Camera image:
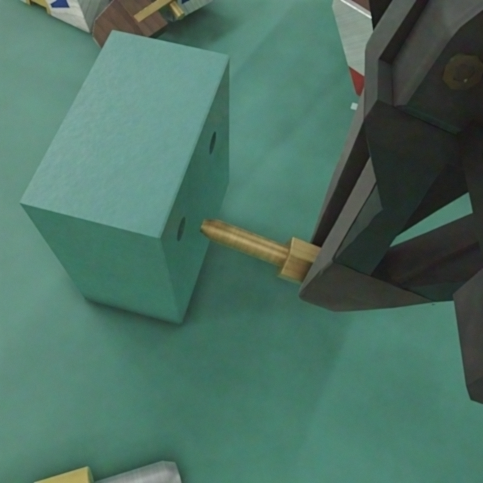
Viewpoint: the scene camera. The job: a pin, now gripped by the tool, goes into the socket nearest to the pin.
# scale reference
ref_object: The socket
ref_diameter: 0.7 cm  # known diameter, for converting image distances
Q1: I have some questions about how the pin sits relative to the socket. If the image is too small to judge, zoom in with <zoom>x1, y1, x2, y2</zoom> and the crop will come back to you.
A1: <zoom>110, 160, 270, 320</zoom>
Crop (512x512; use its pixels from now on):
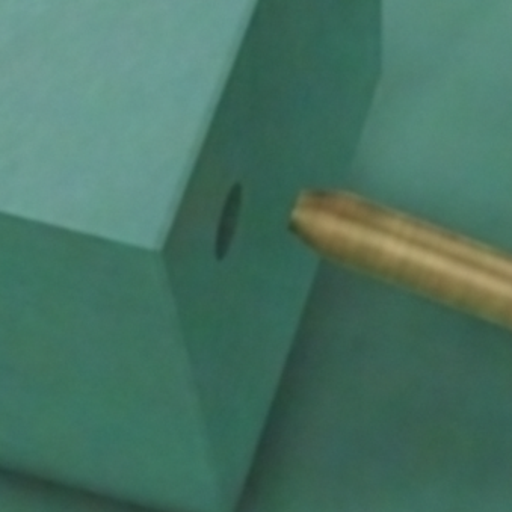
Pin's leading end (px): (293, 209)
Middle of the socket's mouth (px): (228, 221)
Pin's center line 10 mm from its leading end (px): (402, 250)
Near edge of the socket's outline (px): (219, 219)
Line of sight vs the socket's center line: 78°
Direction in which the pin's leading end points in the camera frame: [-0.93, -0.35, -0.12]
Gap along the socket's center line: 5 mm
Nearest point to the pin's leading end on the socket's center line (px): (283, 235)
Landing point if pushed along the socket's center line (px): (239, 195)

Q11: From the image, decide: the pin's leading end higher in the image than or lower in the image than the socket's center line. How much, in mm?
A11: 2 mm higher

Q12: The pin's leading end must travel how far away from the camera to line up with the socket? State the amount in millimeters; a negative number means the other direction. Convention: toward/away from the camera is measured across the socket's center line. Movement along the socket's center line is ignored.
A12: -2

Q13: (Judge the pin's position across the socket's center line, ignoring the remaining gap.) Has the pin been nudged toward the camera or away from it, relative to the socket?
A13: Away from it

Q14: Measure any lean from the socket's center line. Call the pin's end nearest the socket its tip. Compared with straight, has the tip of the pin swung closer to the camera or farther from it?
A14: closer

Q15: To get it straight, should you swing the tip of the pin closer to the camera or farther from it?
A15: farther

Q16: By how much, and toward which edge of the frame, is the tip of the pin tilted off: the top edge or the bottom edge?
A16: 7° toward the top edge

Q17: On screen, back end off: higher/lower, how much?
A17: Lower, 7°
